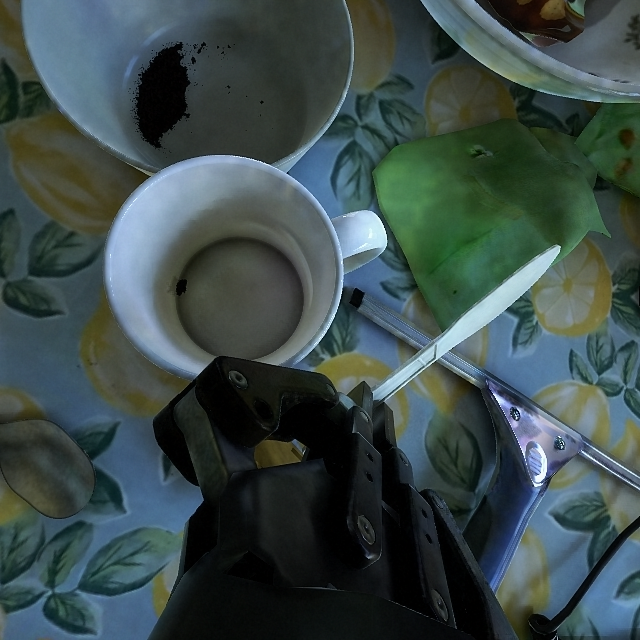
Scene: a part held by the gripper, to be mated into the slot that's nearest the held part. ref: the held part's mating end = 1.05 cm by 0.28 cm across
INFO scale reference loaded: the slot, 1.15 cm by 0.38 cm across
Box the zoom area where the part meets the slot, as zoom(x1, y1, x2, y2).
zoom(250, 400, 350, 500)
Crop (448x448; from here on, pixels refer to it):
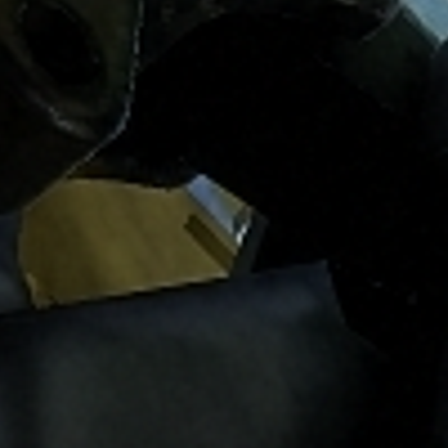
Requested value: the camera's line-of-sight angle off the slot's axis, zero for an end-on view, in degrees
59.3
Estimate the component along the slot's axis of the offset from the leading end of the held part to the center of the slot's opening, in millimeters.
2
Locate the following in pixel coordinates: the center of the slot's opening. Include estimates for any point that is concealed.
(220, 252)
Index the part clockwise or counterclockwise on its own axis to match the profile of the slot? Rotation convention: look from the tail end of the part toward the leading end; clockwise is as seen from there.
Clockwise
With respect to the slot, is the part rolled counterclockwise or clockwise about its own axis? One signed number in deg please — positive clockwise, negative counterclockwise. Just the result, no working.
-24.8
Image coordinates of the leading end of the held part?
(238, 236)
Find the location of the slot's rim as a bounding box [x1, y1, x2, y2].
[183, 210, 255, 296]
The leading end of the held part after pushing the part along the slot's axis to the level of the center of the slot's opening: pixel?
(225, 246)
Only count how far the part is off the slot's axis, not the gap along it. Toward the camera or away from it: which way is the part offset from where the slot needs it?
Away
